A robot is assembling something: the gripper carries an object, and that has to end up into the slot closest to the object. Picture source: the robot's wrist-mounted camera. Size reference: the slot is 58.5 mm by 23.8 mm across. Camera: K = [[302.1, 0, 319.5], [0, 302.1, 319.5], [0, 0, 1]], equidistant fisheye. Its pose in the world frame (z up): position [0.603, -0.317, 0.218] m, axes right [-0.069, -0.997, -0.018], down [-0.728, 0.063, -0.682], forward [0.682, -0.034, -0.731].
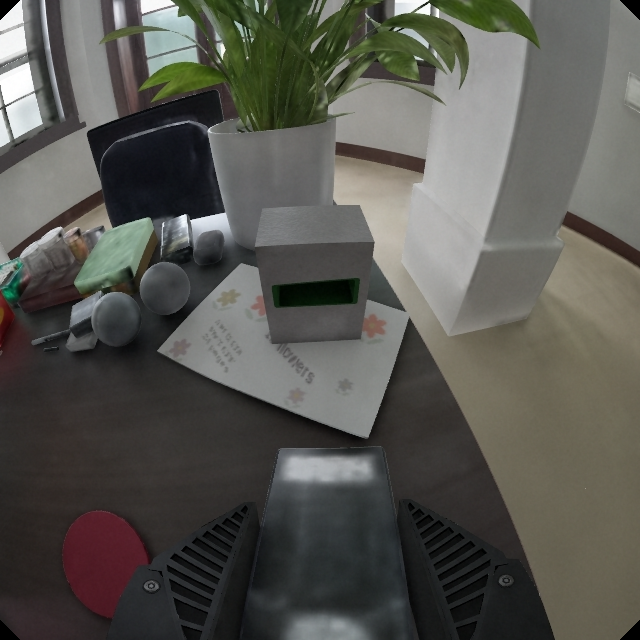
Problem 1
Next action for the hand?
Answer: Tilt the object's rear end 4° to the right and 27° away from the viewer, pivoting on its leading end. Then guide it straight in.

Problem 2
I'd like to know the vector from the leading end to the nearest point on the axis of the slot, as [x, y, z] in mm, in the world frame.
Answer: [0.0, -0.2, 0.0]

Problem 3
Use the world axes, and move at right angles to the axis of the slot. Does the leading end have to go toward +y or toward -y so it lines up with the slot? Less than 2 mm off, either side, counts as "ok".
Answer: ok

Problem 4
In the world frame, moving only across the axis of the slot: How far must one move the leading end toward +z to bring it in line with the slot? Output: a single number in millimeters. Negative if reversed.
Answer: 0

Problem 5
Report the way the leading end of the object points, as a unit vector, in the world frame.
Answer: [0.89, -0.09, -0.45]
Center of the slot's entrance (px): (315, 293)
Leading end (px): (330, 458)
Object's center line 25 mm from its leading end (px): (329, 496)
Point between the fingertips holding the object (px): (328, 523)
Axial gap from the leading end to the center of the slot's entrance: 125 mm
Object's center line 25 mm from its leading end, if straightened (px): (334, 505)
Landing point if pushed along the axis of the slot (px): (315, 293)
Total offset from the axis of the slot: 0 mm
